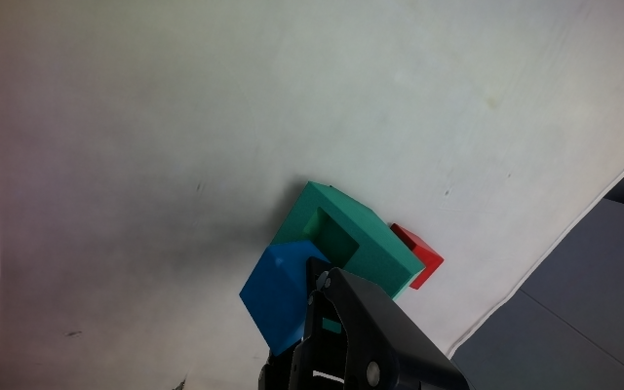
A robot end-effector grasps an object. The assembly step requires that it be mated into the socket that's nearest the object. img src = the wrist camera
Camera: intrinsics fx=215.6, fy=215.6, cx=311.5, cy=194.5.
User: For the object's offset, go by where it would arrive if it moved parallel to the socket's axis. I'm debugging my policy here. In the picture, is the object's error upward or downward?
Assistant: Downward
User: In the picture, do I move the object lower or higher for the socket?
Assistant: Move it higher in the picture.
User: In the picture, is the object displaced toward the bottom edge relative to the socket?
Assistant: Yes
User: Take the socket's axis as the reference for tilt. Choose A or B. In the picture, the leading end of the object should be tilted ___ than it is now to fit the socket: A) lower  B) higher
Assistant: A
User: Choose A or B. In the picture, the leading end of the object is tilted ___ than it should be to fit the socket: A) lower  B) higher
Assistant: B
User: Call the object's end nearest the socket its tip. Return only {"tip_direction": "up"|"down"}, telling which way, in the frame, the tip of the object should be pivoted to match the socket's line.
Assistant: {"tip_direction": "down"}
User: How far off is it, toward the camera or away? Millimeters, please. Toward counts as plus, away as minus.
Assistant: -12.9 mm
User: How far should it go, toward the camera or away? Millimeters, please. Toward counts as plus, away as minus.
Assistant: +12.9 mm
